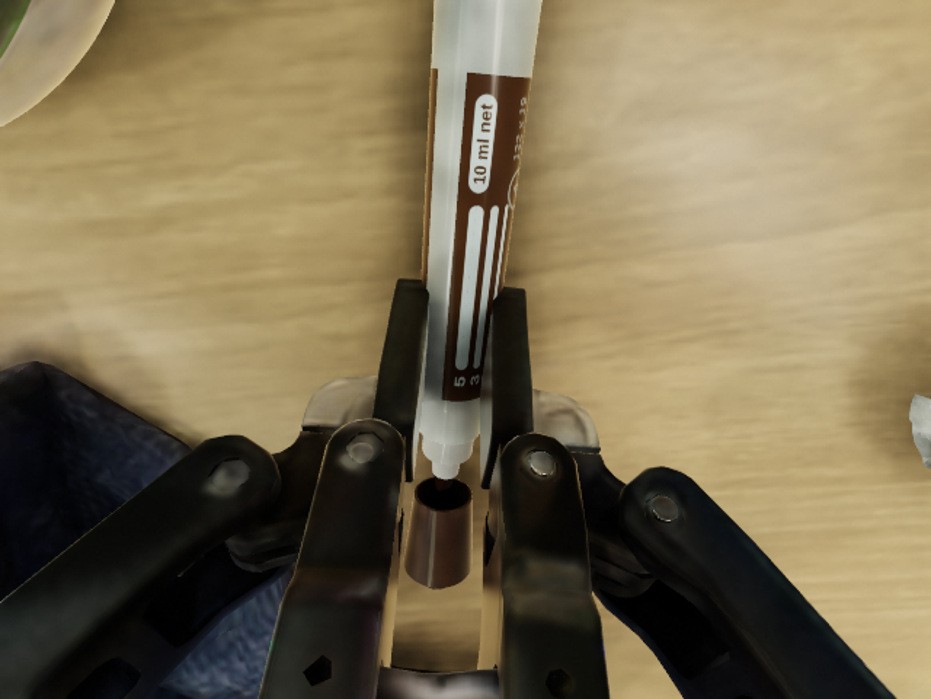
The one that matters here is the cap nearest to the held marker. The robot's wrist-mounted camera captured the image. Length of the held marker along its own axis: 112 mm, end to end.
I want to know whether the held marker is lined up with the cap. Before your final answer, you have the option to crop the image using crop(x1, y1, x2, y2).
crop(370, 370, 560, 560)
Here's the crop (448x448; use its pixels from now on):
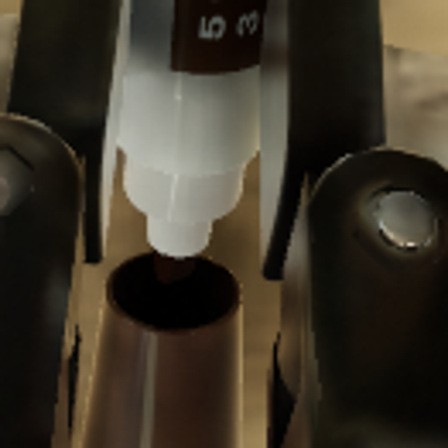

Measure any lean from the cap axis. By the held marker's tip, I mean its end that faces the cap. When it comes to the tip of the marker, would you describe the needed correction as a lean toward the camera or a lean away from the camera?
Toward
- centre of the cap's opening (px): (173, 289)
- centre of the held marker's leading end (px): (176, 281)
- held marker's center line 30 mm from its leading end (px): (198, 51)
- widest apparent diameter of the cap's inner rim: 126 px
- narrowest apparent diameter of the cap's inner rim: 76 px
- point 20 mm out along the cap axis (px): (186, 131)
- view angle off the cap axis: 54 deg
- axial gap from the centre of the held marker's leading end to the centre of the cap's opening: 1 mm
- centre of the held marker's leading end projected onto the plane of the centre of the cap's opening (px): (176, 291)
